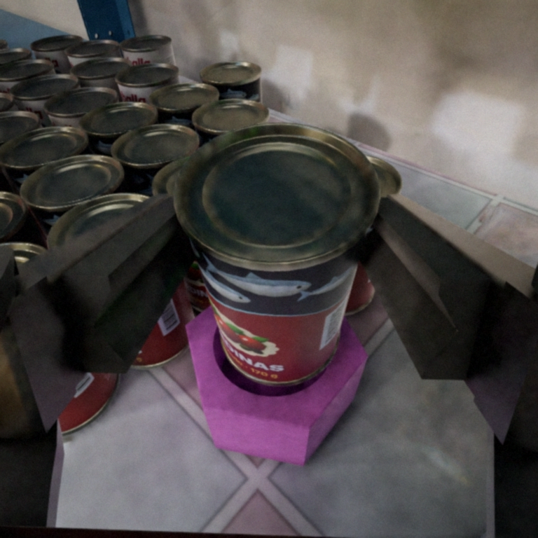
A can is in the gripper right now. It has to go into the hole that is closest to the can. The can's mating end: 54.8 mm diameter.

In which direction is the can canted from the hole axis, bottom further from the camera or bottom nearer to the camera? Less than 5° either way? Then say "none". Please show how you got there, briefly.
If it were straight, the can would be seen about 36° from end-on
It's seen about 26° from end-on
Its top leans 36 - 26 = 10° nearer to the camera, so its bottom points further from the camera
=> Further
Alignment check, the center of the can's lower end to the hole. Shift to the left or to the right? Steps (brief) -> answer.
Bottom at (279, 327), hole at (273, 339)
Gap along the axis ≈ 9.4 mm
Pushed straight in, it lands at (279, 339)
Its miss has a component of 6.2 px to the right
Scale that way ≈ 2.08 px/mm
Offset = 6.2 / 2.08 = 3.0 mm
=> Left
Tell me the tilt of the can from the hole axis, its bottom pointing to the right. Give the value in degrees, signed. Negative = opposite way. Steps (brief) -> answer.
Bottom at (279, 327)
50 mm back along its center line: (278, 264)
If it were straight, that would be at (280, 247)
The difference has a component of 2.3 px to the left
At about 2.79 px/mm, that's 2.3 / 2.79 = 0.8 mm
Its top leans asin(0.8 / 50) = 1° that way, so its bottom points to the right
=> +1
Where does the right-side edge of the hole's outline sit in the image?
(333, 339)
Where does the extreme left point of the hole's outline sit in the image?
(213, 339)
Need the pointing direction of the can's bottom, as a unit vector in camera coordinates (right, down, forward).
[0.03, 0.58, 0.82]
